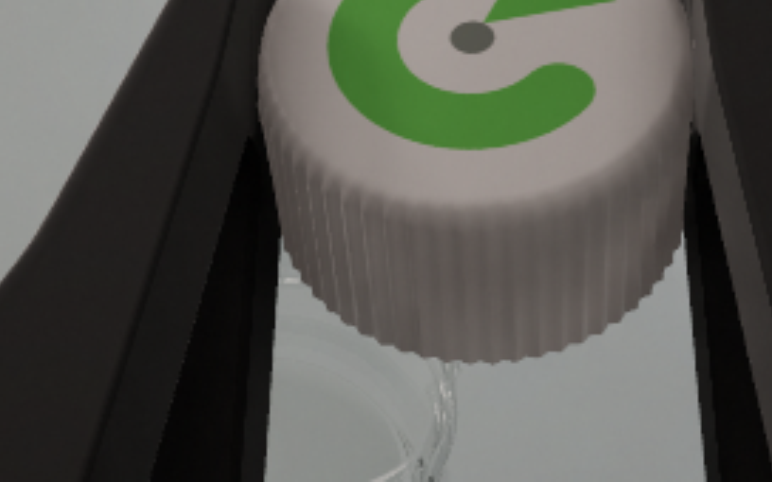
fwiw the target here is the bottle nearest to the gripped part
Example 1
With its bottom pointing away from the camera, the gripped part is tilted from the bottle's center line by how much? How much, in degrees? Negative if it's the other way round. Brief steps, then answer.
If it were straight, the gripped part would be seen about 41° from end-on
It's seen about 38° from end-on
Its top leans 41 - 38 = 3° closer to the camera, so its bottom points farther from the camera
Answer: 3
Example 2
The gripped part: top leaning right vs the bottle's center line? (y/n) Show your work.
Bottom at [480, 188]
10 mm back along its center line: [476, 102]
If it were straight, that would be at [508, 102]
The difference has a component of 31.1 px left
At about 13.81 px/mm, that's 31.1 / 13.81 = 2.3 mm
Its top leans asin(2.3 / 10) = 13° that way, so its bottom points right
Answer: no
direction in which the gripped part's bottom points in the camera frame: [0.08, 0.69, 0.72]
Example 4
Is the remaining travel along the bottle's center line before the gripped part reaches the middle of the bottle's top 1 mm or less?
no
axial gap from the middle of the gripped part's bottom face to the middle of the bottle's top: 25.8 mm
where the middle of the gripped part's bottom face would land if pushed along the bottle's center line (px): [419, 373]
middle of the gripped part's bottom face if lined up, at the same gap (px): [346, 175]
